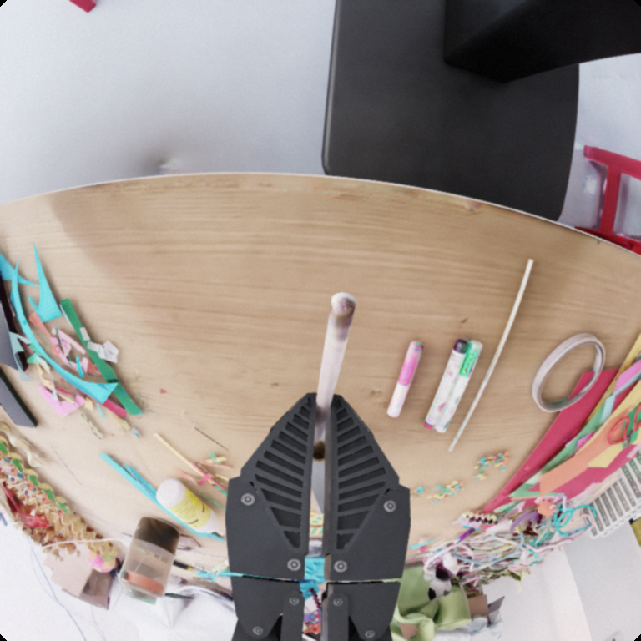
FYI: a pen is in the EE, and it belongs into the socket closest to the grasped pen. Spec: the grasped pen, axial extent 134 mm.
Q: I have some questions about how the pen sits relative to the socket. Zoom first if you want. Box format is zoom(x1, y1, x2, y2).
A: zoom(280, 400, 380, 500)
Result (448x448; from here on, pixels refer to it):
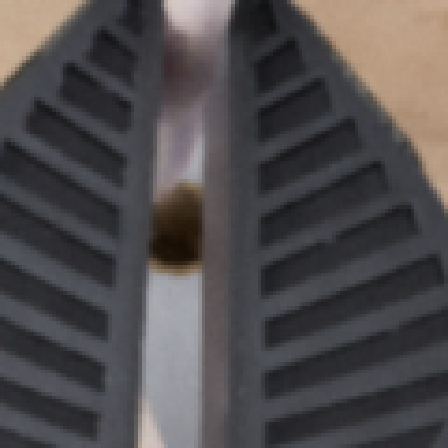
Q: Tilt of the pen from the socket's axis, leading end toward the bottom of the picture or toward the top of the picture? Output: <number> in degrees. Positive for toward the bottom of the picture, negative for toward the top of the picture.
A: 0
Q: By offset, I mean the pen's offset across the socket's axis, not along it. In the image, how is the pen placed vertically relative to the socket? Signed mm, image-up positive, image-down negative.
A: +3.6 mm
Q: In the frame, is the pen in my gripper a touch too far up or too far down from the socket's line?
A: up
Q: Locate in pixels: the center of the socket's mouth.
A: (177, 227)
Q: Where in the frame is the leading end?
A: (157, 195)
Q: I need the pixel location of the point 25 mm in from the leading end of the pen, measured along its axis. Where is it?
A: (168, 146)
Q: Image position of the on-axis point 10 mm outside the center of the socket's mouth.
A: (181, 211)
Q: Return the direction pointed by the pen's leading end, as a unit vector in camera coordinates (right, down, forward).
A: [-0.07, 0.60, 0.80]
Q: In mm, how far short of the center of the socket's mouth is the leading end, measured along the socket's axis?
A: Unclear from nearly end-on: about 0 to 7 mm. A side view would help.
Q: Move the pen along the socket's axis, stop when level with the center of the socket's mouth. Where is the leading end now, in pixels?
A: (156, 202)
